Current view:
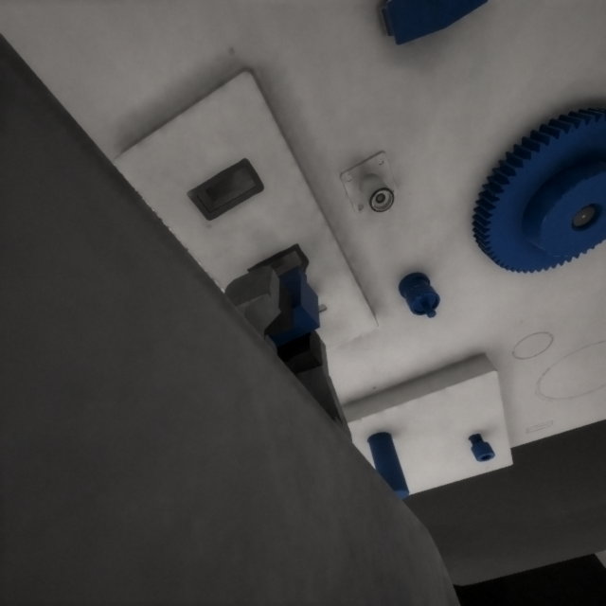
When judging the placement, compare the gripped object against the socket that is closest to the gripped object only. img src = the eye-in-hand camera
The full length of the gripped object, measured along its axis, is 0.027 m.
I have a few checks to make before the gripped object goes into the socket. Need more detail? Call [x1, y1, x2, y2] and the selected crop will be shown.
[230, 220, 340, 330]
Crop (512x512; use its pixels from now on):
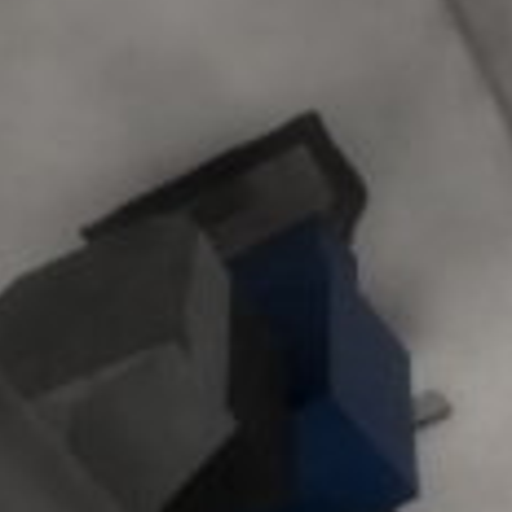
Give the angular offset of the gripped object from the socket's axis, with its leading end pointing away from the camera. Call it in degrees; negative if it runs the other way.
-1.1
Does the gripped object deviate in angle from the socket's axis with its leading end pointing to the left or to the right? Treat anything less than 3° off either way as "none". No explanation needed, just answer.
Right
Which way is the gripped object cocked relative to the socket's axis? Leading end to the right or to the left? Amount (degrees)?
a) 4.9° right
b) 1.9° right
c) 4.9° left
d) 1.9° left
a
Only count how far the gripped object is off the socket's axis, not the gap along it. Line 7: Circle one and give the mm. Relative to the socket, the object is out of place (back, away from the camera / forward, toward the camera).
Back, away from the camera, 2.7 mm
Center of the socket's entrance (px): [236, 231]
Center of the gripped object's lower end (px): [262, 286]
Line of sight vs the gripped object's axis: 36.5°
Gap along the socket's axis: 0.0047 m
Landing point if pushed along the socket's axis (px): [259, 255]
